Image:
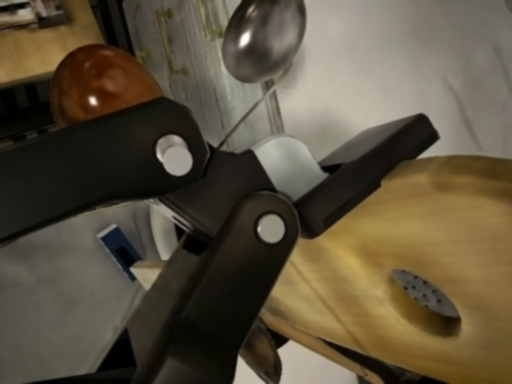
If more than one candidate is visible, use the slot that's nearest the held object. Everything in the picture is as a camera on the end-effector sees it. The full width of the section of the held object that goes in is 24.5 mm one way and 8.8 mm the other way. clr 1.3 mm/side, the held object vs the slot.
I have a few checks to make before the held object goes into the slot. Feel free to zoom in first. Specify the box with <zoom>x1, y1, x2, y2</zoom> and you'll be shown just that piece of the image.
<zoom>80, 220, 180, 320</zoom>
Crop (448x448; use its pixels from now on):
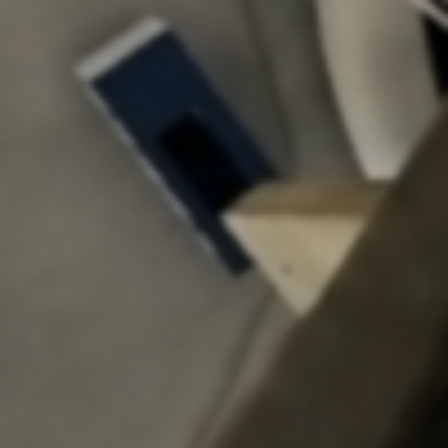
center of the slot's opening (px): x=209, y=168
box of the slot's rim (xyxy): [154, 107, 263, 228]
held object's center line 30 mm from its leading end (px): x=326, y=251
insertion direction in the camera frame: [-0.44, 0.02, 0.90]
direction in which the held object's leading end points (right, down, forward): [-0.49, 0.18, 0.85]
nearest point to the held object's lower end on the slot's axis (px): x=311, y=255
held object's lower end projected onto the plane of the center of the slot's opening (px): x=185, y=165
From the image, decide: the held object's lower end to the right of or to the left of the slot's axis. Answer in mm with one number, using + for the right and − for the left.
-5
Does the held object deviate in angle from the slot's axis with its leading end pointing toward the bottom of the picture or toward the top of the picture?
down
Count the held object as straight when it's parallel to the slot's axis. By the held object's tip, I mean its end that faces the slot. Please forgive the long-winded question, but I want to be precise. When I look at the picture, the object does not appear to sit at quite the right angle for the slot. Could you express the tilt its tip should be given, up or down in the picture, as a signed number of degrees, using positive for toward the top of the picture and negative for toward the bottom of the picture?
+9.3°
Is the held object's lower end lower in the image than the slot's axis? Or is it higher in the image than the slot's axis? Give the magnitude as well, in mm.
higher, 1 mm
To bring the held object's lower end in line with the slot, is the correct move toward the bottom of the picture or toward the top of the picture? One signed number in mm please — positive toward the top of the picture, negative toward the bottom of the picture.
-1
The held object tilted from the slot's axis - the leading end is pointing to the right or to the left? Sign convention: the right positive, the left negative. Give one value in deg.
-3.7
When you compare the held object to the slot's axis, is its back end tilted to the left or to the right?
right
